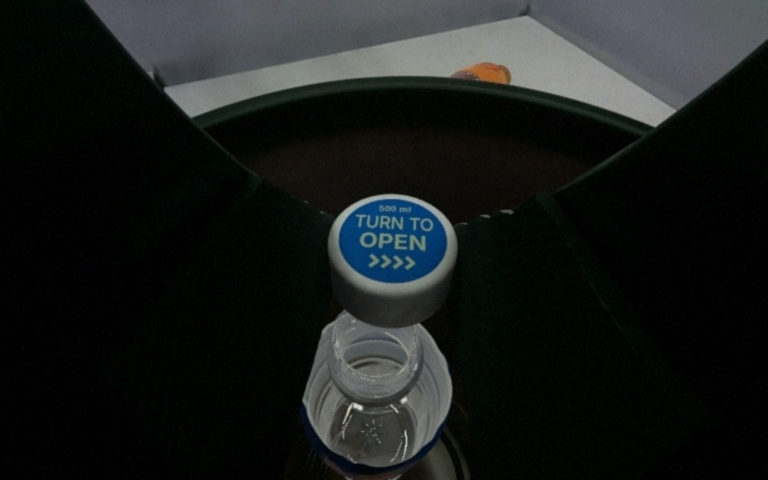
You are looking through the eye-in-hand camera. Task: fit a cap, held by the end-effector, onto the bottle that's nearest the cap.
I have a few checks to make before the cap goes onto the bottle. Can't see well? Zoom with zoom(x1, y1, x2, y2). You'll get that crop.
zoom(240, 150, 520, 430)
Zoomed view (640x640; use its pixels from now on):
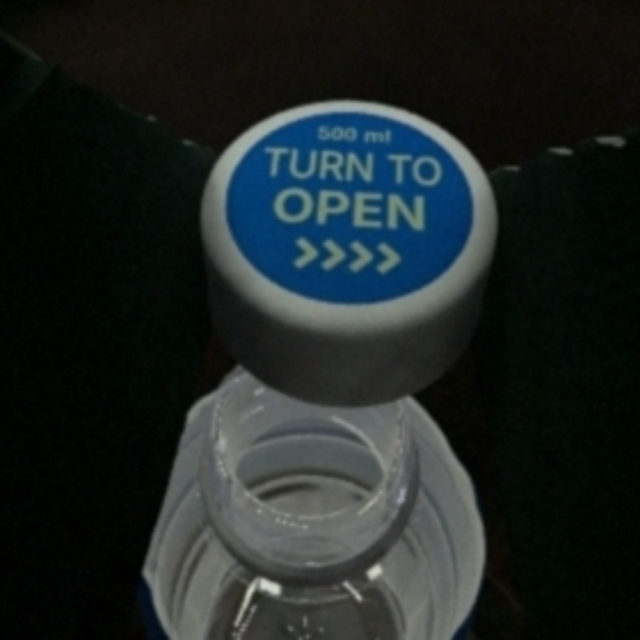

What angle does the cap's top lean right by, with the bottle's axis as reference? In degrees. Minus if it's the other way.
-0.6

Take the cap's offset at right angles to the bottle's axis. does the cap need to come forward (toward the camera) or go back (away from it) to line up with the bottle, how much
forward, 10 mm
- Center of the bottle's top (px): [311, 424]
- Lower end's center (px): [344, 282]
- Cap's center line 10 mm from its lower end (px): [347, 229]
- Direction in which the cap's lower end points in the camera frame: [-0.02, 0.63, 0.78]
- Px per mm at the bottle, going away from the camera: 7.8
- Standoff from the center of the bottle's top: 17 mm
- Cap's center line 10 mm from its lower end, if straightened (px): [348, 232]
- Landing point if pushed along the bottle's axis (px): [339, 350]
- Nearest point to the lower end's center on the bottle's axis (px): [312, 362]
